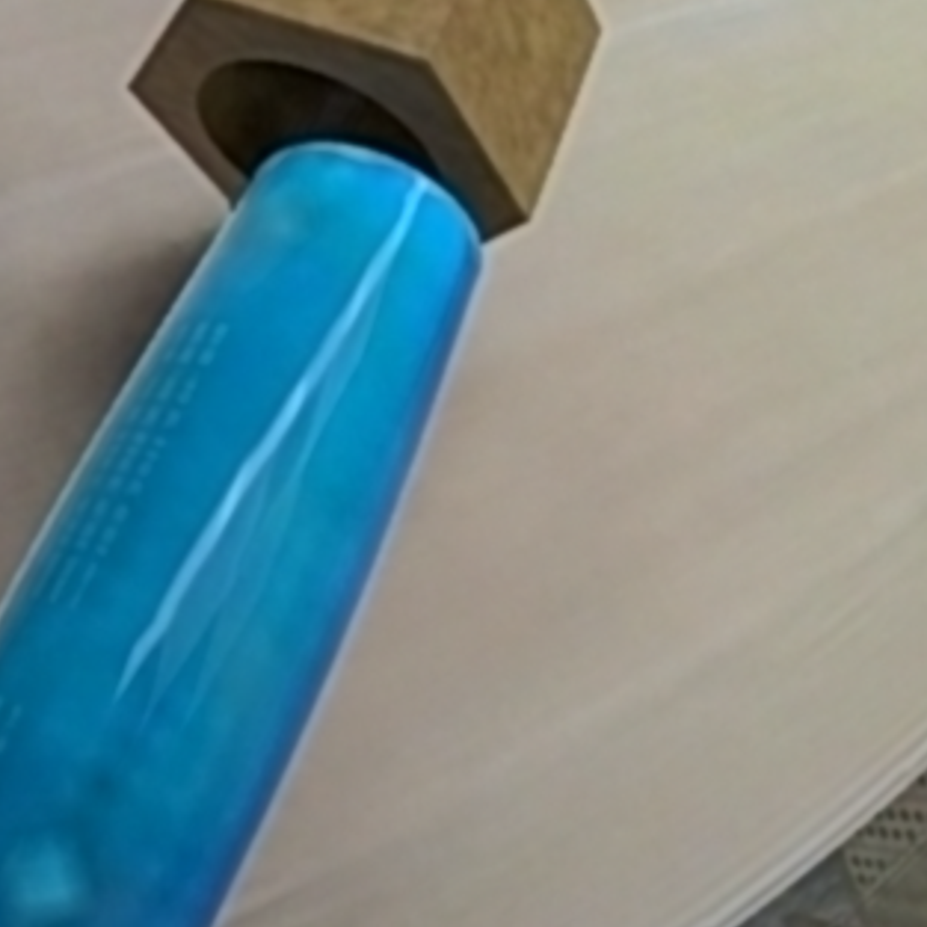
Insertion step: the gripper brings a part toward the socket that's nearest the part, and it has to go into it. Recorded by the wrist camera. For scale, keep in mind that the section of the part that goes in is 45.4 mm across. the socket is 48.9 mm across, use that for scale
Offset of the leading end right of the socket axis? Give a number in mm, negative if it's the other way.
14.3

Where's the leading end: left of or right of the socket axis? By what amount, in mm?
right, 14.3 mm

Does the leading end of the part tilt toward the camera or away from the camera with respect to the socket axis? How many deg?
away, 7°

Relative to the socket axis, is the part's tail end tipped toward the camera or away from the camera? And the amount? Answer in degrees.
toward, 7°
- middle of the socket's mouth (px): (316, 152)
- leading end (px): (368, 227)
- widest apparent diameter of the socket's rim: 271 px
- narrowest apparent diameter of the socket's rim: 135 px
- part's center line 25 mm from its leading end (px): (313, 340)
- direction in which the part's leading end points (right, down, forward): [0.40, -0.76, 0.52]
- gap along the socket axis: 9.4 mm
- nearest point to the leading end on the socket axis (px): (294, 192)
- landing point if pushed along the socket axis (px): (388, 185)
